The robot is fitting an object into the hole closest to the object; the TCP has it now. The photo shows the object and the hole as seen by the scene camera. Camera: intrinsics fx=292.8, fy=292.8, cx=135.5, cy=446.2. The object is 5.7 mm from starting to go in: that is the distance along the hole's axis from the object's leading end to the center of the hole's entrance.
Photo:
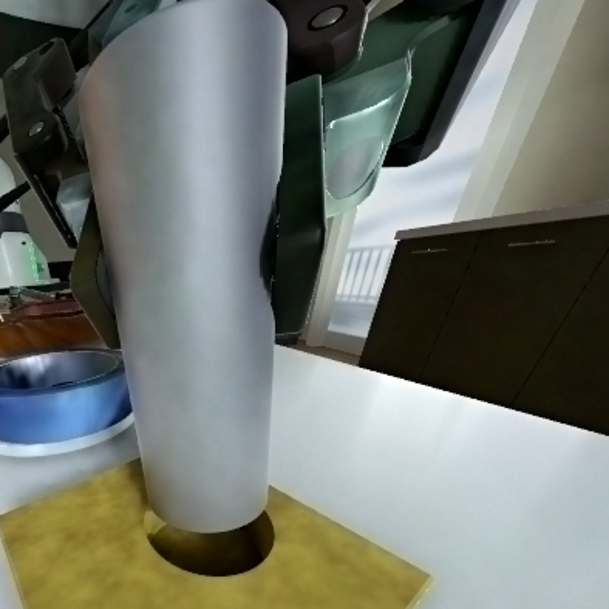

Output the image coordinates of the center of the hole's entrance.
[206, 520]
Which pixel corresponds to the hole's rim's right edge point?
[274, 529]
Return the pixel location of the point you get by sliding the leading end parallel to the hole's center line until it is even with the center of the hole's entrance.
[204, 507]
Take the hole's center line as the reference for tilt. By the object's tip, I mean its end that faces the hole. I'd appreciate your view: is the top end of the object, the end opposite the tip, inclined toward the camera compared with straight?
No
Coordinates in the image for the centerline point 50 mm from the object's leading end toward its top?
[190, 287]
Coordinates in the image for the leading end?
[205, 491]
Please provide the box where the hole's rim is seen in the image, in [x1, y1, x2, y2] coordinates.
[144, 482, 274, 576]
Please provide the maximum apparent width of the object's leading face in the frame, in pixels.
119 px
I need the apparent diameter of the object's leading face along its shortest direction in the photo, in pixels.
70 px
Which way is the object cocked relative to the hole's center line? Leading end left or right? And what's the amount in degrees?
Right, 6°
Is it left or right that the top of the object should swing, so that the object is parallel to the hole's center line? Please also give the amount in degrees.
Right, 6°
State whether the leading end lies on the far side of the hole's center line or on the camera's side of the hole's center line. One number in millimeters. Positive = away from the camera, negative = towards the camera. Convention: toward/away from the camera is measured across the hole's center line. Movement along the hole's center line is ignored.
5.2
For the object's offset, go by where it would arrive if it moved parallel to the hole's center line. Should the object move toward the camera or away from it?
toward
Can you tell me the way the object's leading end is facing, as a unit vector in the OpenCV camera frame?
[0.16, 0.88, 0.44]
